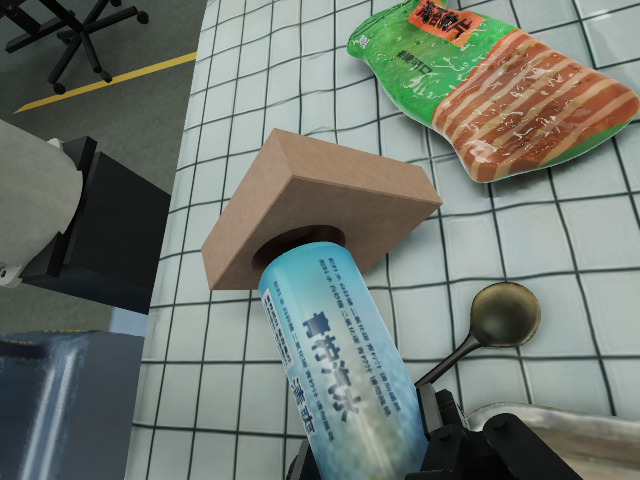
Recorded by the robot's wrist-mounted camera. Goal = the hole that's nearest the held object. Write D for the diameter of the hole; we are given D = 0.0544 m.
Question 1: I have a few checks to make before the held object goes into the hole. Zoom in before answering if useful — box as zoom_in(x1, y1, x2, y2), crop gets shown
zoom_in(190, 90, 580, 480)
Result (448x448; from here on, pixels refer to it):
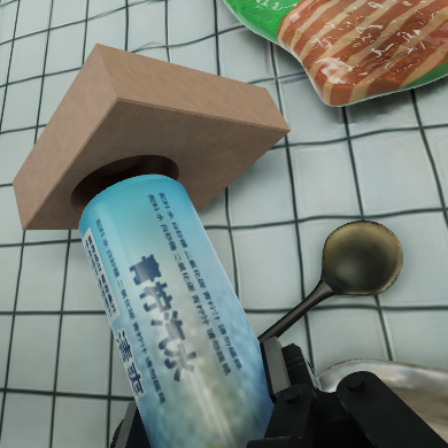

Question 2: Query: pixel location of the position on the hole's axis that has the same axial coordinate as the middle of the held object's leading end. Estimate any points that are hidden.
(130, 202)

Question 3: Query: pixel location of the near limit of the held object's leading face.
(121, 179)

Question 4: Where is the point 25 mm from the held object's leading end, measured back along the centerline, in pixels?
(148, 249)

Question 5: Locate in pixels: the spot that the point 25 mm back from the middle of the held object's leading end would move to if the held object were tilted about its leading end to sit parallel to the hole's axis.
(145, 250)

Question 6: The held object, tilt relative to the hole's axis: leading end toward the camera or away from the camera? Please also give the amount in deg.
Toward, 1°

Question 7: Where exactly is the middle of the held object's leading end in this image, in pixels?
(129, 202)

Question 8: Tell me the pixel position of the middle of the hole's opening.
(125, 188)

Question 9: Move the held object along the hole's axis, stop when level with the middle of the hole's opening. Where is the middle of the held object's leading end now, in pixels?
(124, 188)

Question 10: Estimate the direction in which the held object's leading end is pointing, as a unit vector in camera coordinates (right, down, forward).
[-0.36, -0.80, 0.47]
